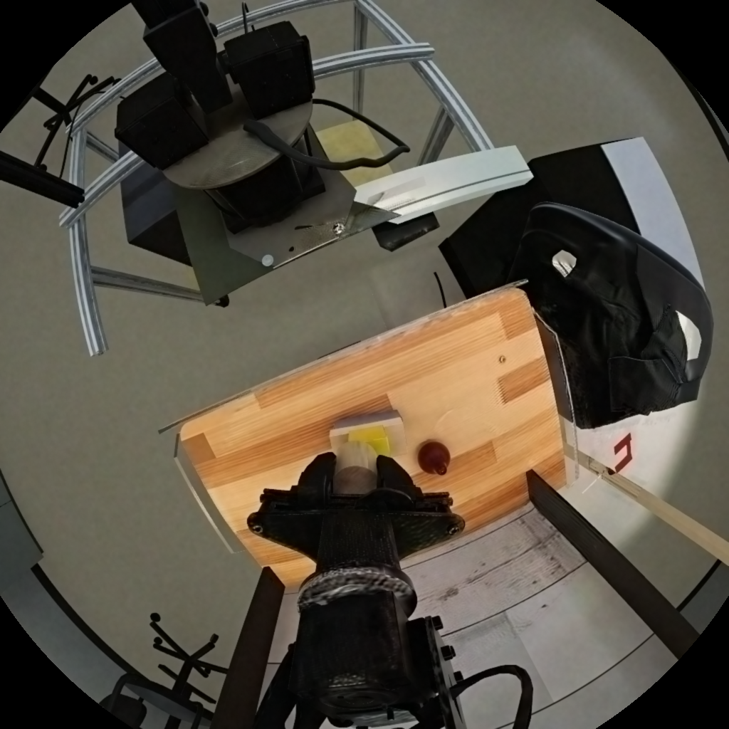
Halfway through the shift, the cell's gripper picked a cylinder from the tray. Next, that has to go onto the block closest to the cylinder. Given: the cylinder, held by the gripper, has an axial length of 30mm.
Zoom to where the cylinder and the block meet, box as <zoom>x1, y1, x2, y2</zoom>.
<zoom>300, 390, 420, 510</zoom>
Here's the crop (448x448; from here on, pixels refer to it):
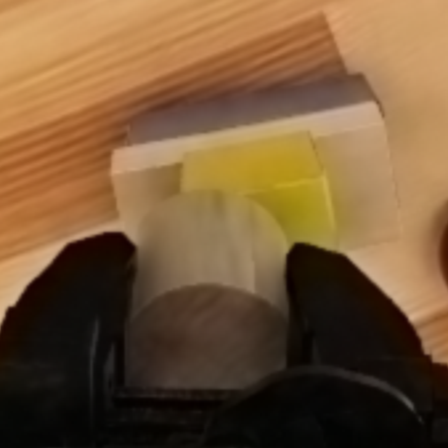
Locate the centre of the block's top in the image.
(267, 258)
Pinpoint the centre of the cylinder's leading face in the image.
(208, 255)
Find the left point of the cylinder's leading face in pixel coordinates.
(129, 259)
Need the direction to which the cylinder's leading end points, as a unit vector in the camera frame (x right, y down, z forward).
[-0.03, -0.27, 0.96]
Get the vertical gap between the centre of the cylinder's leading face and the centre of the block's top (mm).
5.4 mm
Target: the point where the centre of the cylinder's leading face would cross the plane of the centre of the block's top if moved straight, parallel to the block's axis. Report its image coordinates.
(208, 243)
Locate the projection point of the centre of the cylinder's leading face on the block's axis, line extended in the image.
(269, 270)
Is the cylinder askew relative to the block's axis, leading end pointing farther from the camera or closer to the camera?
Closer
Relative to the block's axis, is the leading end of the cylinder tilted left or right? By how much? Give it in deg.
Right, 1°
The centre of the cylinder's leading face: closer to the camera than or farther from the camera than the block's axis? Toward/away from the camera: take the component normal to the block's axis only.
Closer
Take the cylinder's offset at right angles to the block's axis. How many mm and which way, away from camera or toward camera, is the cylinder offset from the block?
4.1 mm toward the camera.
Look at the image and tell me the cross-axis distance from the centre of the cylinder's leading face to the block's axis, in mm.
11.7 mm
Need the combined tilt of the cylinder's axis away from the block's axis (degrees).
10°
